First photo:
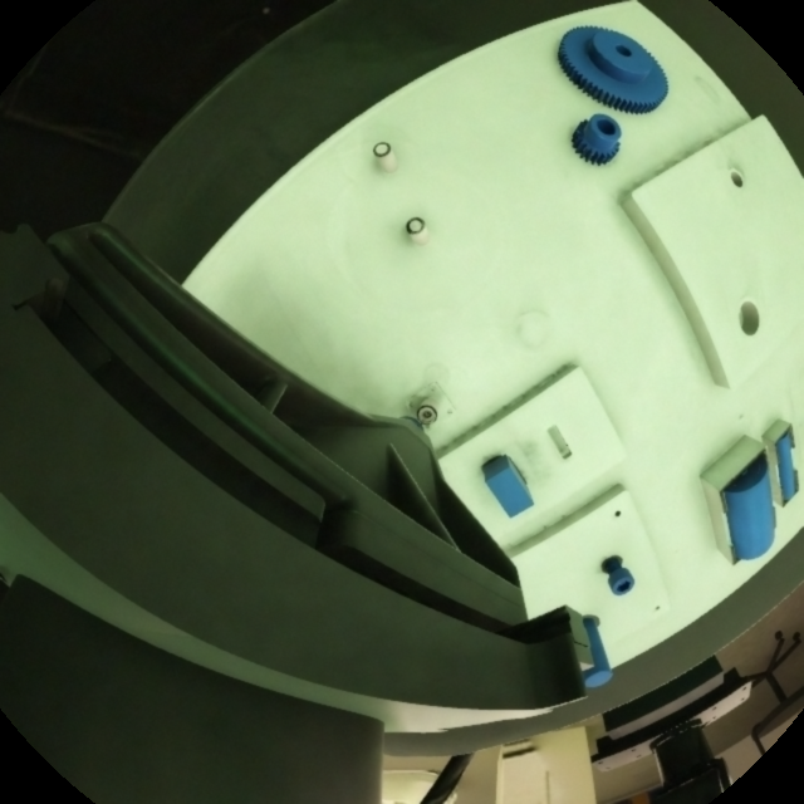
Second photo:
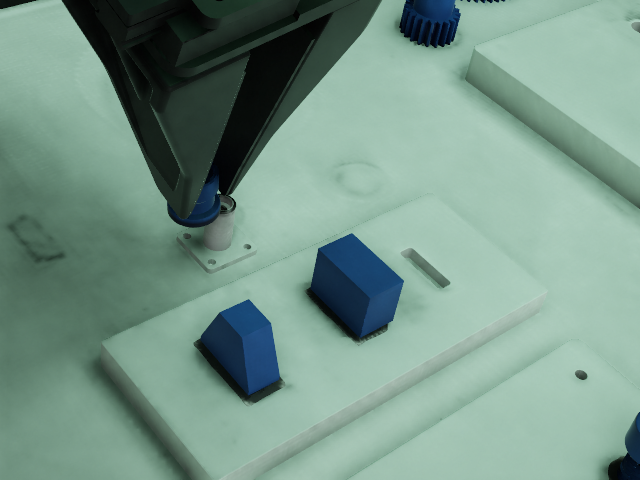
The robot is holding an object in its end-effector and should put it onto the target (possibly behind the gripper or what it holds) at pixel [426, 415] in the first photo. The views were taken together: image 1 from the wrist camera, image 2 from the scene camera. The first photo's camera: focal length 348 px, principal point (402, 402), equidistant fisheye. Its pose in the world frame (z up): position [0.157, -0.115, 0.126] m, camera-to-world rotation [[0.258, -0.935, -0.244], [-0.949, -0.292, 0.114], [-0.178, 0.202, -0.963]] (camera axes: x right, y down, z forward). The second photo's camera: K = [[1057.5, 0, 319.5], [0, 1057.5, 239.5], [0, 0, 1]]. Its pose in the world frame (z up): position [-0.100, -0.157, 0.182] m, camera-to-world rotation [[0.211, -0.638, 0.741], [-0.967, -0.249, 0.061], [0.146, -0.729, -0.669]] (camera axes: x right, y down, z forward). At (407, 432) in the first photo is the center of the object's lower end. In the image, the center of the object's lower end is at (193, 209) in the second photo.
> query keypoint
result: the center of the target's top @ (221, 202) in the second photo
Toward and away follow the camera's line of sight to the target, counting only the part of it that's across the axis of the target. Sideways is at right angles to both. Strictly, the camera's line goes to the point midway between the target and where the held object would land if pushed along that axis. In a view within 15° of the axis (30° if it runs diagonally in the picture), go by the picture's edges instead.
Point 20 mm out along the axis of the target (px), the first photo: (420, 429)
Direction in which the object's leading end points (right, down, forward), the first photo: [0.24, -0.28, 0.93]
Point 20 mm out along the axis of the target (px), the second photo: (227, 146)
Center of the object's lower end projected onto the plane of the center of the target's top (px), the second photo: (193, 217)
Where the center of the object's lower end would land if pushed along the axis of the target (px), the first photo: (408, 430)

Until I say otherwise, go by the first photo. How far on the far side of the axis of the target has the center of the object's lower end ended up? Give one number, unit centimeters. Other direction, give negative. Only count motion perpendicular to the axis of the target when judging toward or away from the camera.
0.9

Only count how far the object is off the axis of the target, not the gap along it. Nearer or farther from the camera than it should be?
farther

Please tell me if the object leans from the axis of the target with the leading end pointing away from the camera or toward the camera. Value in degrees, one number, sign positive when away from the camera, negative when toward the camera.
-6
